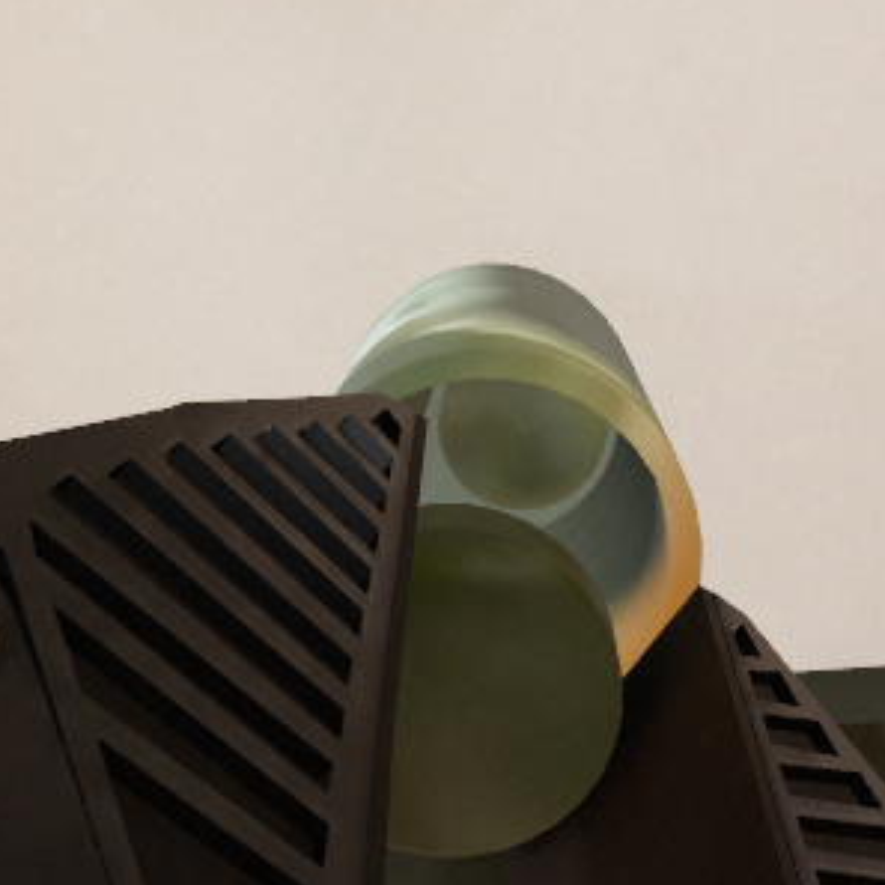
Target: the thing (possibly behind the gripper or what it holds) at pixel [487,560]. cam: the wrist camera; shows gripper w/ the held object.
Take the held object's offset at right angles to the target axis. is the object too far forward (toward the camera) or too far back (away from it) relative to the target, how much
too far back, 3.1 mm
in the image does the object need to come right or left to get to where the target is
right
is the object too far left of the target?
yes
